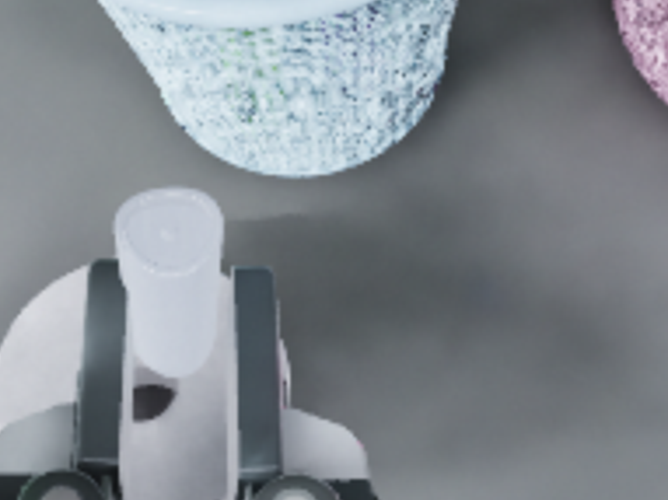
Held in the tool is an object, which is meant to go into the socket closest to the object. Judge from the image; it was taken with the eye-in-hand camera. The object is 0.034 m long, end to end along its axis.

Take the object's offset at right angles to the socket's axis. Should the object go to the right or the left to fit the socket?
It should go to the left.
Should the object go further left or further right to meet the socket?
left
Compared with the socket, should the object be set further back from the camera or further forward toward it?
Further back
